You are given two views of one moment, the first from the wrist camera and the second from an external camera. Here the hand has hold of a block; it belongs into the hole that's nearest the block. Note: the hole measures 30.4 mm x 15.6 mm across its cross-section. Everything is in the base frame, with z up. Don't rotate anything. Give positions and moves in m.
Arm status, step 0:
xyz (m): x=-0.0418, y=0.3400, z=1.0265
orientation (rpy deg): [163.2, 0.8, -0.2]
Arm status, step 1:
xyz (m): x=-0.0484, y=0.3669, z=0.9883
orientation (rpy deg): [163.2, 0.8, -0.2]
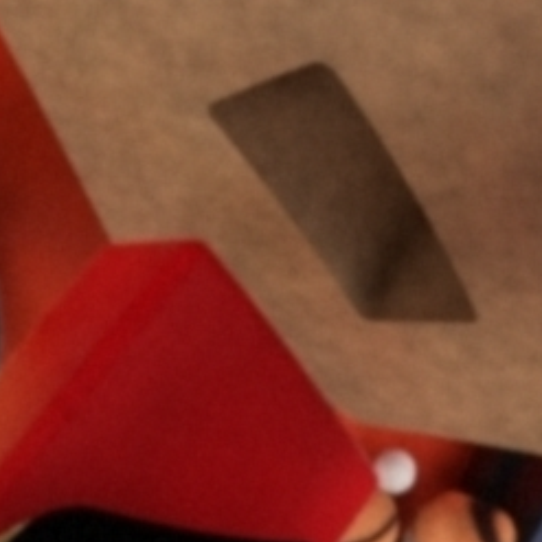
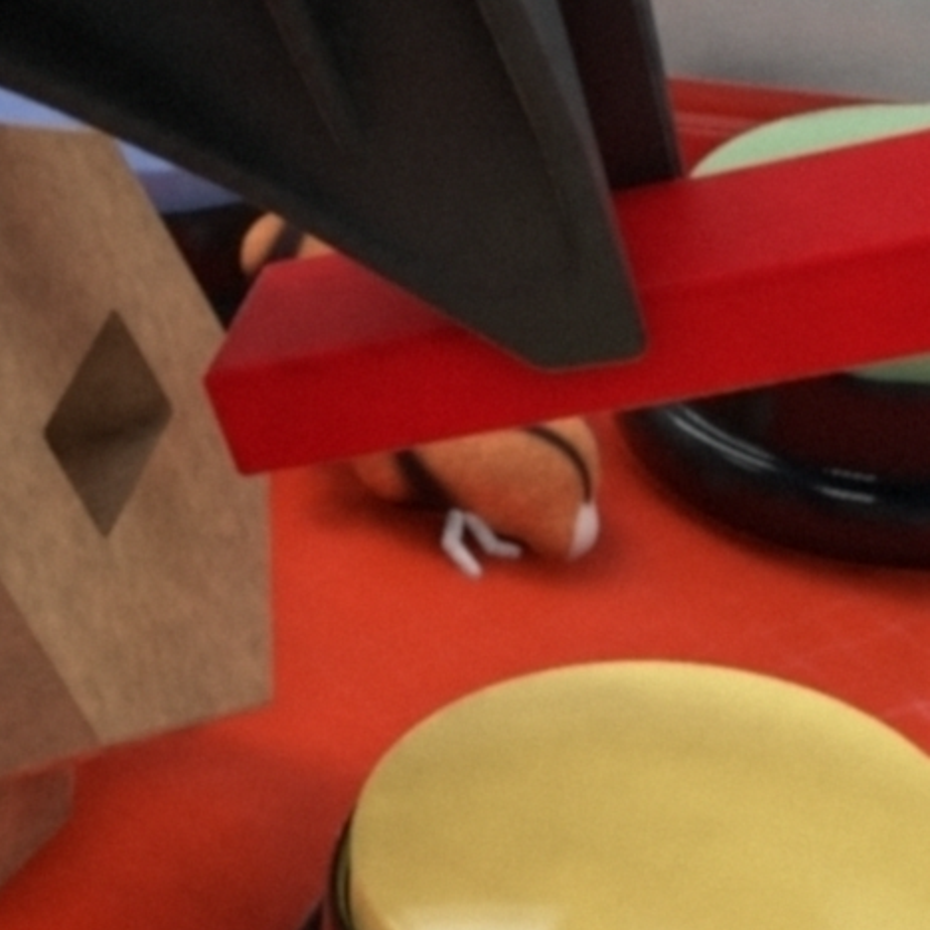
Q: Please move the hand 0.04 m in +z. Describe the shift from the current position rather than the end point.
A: x=0.0000, y=0.0000, z=0.0400
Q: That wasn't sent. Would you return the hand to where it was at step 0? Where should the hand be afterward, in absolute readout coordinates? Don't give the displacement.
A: x=-0.0418, y=0.3400, z=1.0265
